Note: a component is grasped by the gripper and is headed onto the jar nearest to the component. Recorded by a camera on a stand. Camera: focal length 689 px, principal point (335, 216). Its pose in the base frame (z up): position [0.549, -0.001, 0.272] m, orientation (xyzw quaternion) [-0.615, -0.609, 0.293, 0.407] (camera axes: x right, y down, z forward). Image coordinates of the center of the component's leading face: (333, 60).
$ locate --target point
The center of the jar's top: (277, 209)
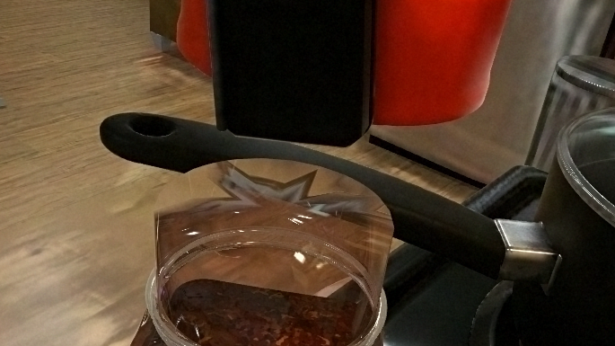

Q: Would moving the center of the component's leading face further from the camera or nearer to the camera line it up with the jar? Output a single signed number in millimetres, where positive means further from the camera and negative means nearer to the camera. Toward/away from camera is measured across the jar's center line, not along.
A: +3.9
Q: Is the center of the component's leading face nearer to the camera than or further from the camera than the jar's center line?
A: nearer
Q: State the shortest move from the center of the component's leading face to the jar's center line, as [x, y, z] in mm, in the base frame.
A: [-4.6, -6.9, 0.0]
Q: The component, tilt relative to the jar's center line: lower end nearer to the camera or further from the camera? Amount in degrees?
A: further, 1 degree
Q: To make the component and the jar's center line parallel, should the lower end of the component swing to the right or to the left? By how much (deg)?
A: right, 2 degrees
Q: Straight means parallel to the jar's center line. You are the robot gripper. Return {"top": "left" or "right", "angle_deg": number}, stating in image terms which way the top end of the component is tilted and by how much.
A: {"top": "right", "angle_deg": 2}
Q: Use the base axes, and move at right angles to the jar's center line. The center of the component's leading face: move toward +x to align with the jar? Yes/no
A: no
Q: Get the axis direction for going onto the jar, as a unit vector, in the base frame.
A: [0.00, 0.00, -1.00]
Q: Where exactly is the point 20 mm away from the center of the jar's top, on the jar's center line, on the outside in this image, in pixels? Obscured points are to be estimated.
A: (286, 122)
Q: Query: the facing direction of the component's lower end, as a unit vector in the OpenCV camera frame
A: [-0.17, 0.84, 0.51]
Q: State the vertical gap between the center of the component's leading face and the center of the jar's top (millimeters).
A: 34.8 mm
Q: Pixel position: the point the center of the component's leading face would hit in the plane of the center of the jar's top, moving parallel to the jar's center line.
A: (311, 223)
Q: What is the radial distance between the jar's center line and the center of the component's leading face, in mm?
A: 8.3 mm
